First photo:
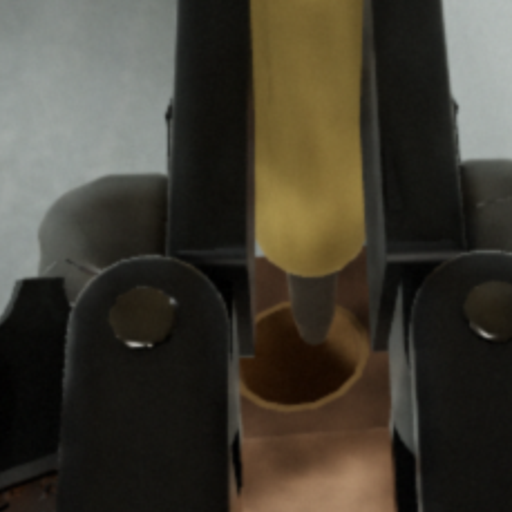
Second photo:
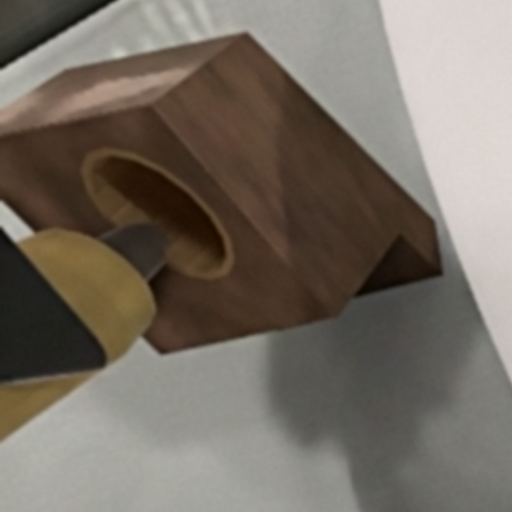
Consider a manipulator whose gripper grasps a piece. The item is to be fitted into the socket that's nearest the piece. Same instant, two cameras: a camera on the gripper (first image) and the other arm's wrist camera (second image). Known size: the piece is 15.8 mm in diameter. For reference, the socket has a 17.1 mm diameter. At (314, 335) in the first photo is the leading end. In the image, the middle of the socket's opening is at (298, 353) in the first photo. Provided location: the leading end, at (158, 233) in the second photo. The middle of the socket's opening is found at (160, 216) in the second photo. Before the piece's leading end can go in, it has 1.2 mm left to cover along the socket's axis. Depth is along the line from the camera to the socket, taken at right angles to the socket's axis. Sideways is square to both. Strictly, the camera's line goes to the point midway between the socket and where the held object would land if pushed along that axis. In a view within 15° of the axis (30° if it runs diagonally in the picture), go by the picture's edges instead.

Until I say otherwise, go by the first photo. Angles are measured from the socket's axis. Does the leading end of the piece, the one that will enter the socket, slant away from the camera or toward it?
away
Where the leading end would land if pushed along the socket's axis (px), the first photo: (316, 340)
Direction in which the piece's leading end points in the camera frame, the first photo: [0.03, 0.70, 0.71]
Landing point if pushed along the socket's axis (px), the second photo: (160, 231)
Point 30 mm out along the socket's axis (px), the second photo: (92, 278)
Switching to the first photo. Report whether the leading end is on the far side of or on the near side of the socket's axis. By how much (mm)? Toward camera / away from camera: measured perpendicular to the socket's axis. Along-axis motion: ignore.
Far side, 1 mm
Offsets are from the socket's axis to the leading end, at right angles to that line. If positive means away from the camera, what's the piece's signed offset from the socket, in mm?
+1 mm
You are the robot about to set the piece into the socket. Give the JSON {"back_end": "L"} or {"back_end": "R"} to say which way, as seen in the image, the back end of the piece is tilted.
{"back_end": "R"}
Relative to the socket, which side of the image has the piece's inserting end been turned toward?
Left
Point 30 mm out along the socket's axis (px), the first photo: (255, 193)
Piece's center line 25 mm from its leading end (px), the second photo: (84, 288)
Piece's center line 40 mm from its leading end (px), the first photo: (306, 105)
